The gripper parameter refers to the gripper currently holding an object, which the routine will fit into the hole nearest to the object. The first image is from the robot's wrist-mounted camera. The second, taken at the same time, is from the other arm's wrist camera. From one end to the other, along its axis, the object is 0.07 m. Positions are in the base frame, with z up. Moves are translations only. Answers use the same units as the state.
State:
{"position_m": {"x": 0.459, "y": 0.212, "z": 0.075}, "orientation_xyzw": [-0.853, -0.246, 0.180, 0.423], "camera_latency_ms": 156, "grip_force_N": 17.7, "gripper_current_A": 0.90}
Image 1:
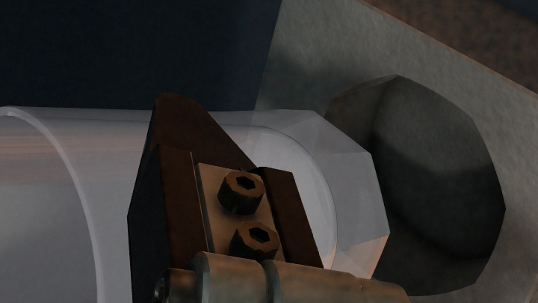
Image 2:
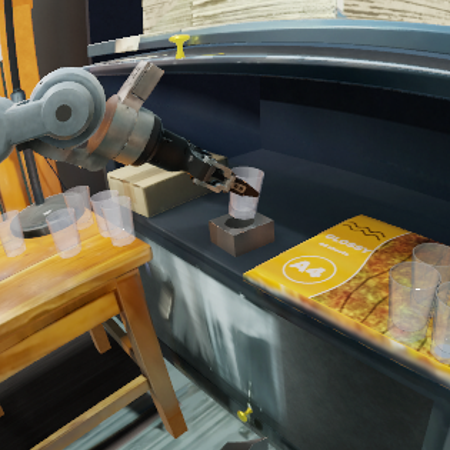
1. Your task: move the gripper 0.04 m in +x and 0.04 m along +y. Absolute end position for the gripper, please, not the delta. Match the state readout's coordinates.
{"x": 0.499, "y": 0.252, "z": 0.075}
